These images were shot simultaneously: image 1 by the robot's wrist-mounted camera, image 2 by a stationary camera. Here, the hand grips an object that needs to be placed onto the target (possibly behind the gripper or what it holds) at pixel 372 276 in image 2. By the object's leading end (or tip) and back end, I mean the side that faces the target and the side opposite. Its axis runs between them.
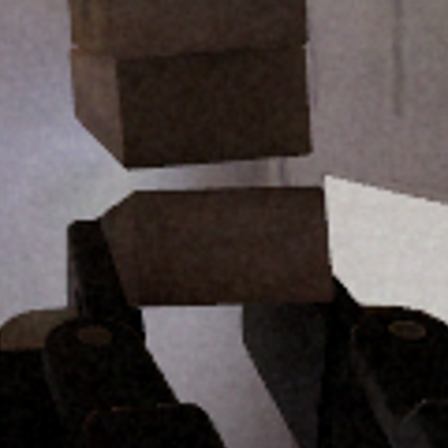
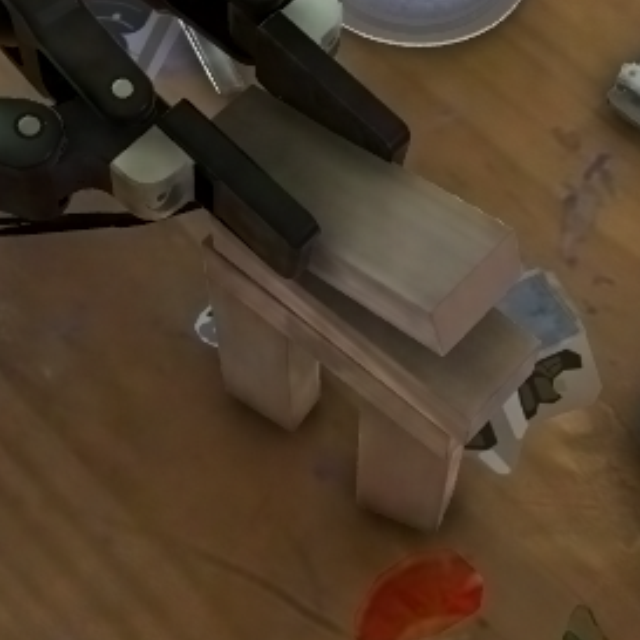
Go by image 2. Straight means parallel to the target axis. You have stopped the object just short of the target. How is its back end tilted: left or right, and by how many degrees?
Left, 14°

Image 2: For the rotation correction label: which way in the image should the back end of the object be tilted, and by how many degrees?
Right, 14°

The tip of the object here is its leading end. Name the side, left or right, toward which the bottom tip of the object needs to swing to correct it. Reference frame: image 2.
left

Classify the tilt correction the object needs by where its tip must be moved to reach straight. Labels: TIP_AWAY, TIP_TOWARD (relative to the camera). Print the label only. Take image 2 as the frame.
TIP_AWAY

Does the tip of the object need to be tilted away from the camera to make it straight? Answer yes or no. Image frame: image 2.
yes

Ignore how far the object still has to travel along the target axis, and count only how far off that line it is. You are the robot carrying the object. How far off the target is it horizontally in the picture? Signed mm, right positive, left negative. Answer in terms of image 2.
-5 mm

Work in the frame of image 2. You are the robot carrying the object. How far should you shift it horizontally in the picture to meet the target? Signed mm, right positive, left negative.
+5 mm

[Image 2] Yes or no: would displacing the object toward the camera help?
Yes

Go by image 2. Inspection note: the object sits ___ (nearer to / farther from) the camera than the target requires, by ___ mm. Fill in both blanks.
Farther from, 3 mm
